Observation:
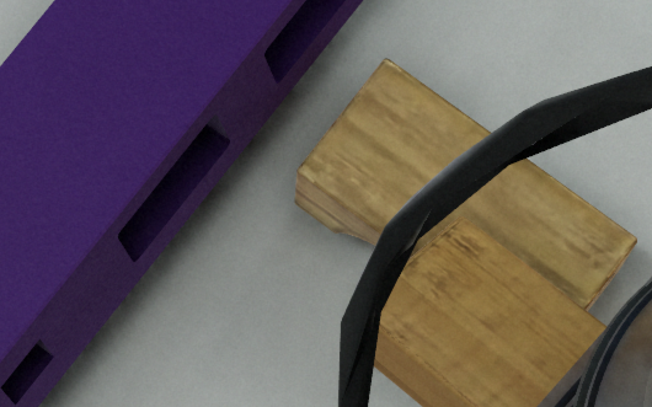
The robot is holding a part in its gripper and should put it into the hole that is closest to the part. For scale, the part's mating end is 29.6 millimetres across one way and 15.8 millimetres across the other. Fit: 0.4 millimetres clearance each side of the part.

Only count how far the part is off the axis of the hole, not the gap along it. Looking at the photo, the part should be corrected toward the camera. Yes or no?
Yes
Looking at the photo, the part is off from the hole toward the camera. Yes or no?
No
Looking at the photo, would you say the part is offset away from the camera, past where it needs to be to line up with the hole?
Yes
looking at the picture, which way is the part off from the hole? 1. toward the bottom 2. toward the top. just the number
2
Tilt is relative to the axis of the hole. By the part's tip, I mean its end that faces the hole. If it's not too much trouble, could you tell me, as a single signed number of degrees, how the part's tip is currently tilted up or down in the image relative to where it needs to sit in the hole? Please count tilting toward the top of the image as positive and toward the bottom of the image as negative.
+4°
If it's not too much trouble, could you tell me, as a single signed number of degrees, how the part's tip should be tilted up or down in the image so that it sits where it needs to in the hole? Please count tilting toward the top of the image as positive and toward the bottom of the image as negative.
-4°
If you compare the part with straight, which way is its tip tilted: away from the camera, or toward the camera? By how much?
Away from the camera, 7 degrees
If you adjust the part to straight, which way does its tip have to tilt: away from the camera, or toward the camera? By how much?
Toward the camera, 7 degrees
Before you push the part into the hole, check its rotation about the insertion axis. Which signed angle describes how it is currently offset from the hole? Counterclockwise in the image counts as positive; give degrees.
-16°
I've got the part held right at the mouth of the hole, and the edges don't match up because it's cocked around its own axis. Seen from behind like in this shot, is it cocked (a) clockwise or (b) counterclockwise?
a
